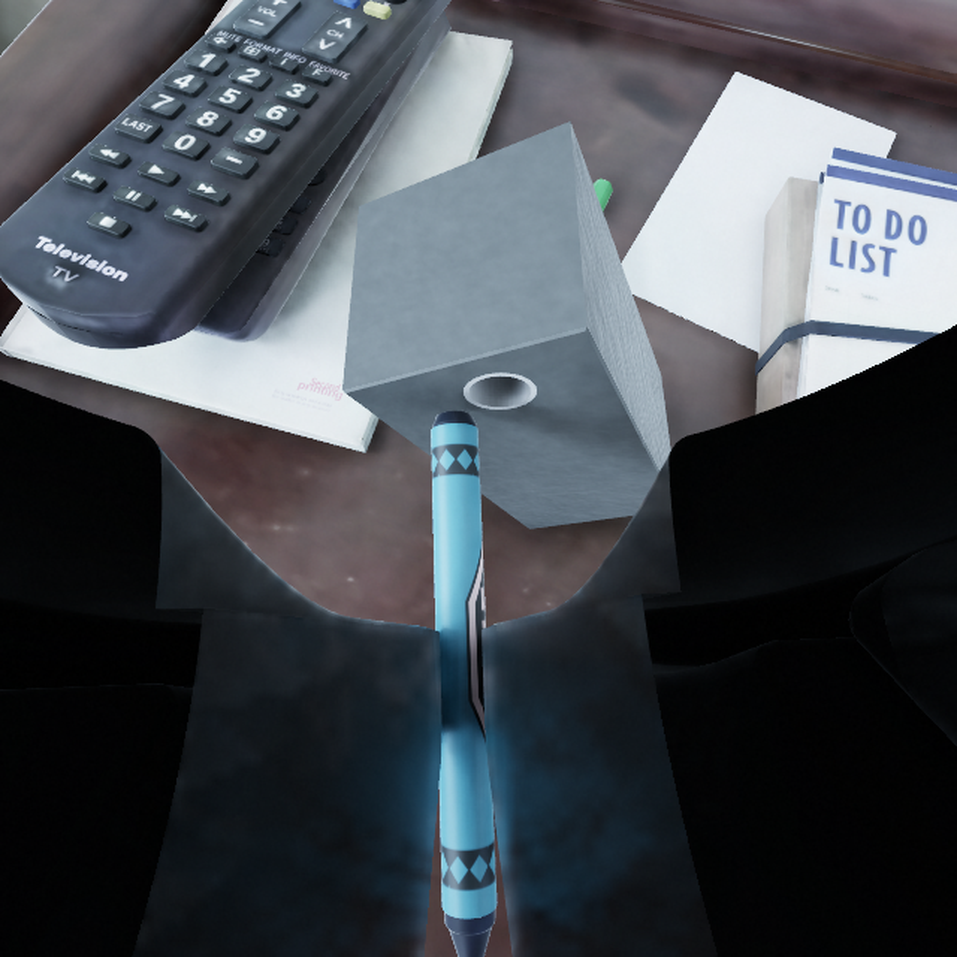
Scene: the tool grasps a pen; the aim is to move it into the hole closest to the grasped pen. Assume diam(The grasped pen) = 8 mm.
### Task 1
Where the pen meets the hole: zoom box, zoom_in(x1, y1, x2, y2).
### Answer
zoom_in(350, 360, 610, 620)
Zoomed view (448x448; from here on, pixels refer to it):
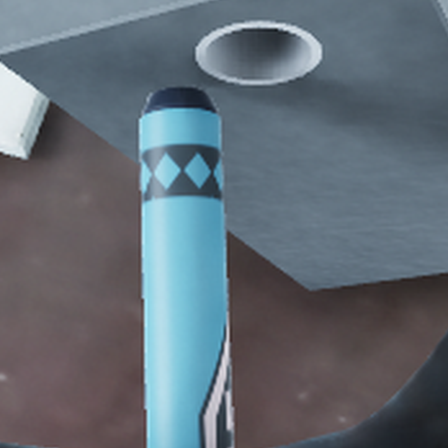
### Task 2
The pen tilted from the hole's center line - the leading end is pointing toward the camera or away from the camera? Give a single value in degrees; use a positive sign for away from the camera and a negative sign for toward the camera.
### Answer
-9.4
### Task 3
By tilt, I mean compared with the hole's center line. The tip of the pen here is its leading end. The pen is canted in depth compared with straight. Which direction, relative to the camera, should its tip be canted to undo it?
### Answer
Away from the camera
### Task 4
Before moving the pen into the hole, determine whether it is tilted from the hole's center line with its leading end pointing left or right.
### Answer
left
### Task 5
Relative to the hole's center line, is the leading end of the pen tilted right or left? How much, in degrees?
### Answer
2.2 degrees left
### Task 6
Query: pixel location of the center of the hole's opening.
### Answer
x=258, y=55
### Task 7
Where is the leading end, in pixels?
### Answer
x=179, y=91
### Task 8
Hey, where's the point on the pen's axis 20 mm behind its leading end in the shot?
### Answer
x=185, y=291
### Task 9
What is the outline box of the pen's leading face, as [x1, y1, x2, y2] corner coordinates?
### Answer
[144, 79, 213, 101]
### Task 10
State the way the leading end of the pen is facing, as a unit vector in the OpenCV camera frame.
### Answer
[-0.04, -0.98, 0.21]
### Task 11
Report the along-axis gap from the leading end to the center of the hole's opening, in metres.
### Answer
0.0039
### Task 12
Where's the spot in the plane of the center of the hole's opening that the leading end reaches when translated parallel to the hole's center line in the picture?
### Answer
x=179, y=56
